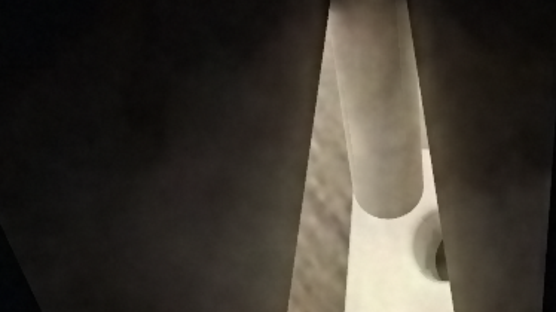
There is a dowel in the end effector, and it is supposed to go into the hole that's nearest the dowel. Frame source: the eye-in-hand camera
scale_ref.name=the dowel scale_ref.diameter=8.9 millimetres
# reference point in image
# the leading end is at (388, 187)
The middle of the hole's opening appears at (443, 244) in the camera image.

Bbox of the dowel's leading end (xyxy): [353, 156, 423, 220]
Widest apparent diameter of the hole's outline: 74 px
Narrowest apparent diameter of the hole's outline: 67 px
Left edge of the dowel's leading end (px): (353, 185)
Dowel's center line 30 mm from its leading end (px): (372, 28)
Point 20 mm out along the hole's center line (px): (405, 215)
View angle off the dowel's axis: 31°
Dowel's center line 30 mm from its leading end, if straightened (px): (298, 115)
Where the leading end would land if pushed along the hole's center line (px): (441, 230)

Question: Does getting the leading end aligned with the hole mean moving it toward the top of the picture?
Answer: No

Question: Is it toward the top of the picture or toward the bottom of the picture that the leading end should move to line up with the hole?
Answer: Down

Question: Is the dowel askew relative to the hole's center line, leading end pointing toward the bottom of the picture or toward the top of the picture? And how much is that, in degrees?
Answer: Down, 18°

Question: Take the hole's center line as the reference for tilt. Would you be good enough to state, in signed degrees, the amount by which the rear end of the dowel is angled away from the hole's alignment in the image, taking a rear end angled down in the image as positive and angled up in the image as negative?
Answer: -18°

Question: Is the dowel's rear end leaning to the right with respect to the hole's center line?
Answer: Yes

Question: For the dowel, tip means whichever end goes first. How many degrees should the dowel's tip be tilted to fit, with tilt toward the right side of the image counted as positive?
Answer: 14°
